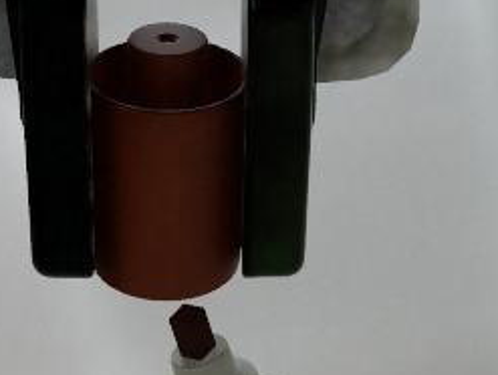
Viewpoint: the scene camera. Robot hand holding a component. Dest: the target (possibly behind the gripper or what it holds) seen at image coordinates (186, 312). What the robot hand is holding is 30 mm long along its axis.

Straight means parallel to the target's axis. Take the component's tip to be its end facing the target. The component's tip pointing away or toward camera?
away
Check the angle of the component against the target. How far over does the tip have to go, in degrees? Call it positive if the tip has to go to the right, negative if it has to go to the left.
+16°
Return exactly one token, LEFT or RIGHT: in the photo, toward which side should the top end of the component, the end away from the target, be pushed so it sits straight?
LEFT
